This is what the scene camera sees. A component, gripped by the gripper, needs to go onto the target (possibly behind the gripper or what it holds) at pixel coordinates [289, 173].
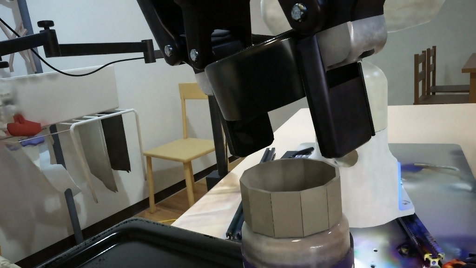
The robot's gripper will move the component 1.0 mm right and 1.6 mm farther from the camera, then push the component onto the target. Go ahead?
No. Swing the component's top 14 deg right and 3 deg farther from the camera, pivoting on its lower end. Then make that move, and push it straight on.
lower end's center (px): [279, 97]
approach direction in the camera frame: [0.12, 0.97, 0.23]
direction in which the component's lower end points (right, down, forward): [0.36, 0.90, 0.24]
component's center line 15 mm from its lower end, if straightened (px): [276, 56]
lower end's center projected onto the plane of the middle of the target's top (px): [286, 175]
